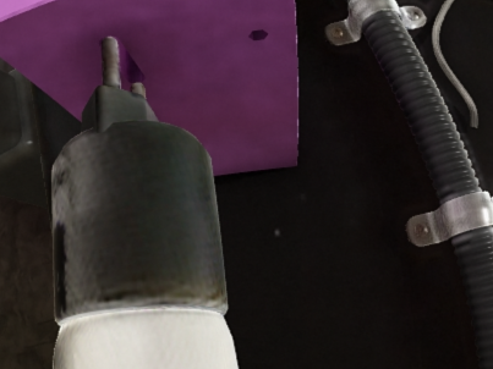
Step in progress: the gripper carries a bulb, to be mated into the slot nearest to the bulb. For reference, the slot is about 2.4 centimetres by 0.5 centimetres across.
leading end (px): (123, 64)
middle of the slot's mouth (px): (123, 61)
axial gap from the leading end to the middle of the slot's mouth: 3 mm
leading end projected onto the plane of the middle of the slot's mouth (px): (123, 55)
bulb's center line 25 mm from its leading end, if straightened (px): (132, 156)
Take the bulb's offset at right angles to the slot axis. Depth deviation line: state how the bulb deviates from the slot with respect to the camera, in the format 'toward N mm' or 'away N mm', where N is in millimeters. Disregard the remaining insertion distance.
toward 3 mm
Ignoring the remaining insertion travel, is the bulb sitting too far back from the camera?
No.
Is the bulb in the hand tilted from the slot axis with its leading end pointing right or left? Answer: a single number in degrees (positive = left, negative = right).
-0.4
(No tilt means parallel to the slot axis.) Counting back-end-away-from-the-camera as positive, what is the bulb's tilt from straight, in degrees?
-7.9 degrees
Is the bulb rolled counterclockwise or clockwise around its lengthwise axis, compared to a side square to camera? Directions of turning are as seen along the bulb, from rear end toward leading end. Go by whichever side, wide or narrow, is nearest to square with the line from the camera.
counterclockwise
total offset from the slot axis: 3 mm
